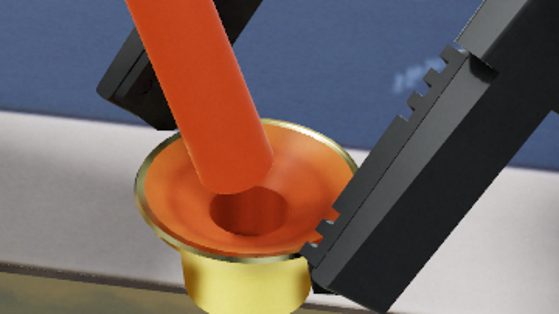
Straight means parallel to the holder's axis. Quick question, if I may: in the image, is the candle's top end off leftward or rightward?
It is off 19° leftward.
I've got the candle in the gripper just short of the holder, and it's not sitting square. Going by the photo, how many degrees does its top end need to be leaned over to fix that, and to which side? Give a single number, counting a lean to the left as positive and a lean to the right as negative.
-19°
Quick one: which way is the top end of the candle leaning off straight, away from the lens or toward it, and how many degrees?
Away from the lens, 2°
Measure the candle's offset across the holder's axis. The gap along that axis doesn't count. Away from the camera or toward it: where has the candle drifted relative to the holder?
Toward it
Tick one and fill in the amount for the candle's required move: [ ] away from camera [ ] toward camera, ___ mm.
Away from camera, 3 mm
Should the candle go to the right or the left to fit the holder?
It should go to the right.
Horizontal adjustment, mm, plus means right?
2 mm
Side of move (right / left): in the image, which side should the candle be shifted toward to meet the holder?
Right
